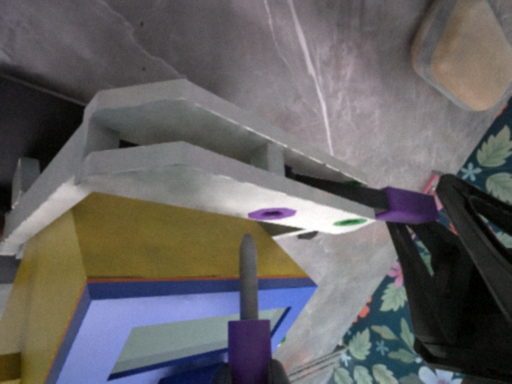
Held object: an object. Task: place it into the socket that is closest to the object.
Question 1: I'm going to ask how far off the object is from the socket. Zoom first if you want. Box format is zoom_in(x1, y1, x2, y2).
zoom_in(160, 170, 310, 320)
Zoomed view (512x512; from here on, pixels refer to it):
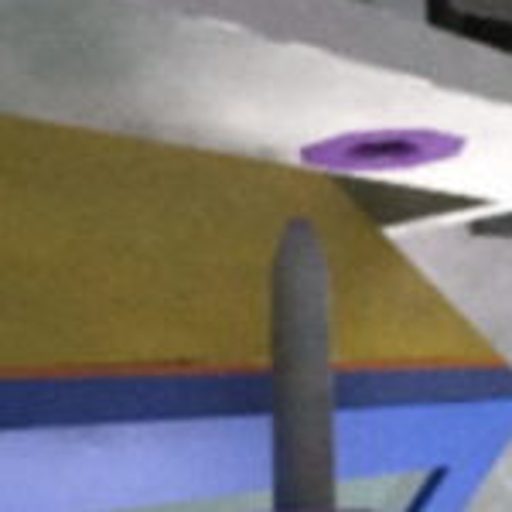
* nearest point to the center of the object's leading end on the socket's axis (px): (386, 209)
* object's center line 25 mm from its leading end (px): (303, 475)
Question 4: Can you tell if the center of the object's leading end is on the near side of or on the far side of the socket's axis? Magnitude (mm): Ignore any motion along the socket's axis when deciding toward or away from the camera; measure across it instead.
far side, 1.9 mm
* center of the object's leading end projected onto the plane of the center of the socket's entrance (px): (295, 161)
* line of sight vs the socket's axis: 76 degrees
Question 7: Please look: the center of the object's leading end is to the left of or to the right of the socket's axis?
left
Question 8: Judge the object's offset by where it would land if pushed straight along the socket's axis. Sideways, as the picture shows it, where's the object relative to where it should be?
Too far left
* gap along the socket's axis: 6.1 mm
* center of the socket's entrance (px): (382, 151)
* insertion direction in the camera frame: [-0.06, -0.95, 0.32]
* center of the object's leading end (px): (298, 218)
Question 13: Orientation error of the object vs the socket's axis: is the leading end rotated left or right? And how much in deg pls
right, 1 degree
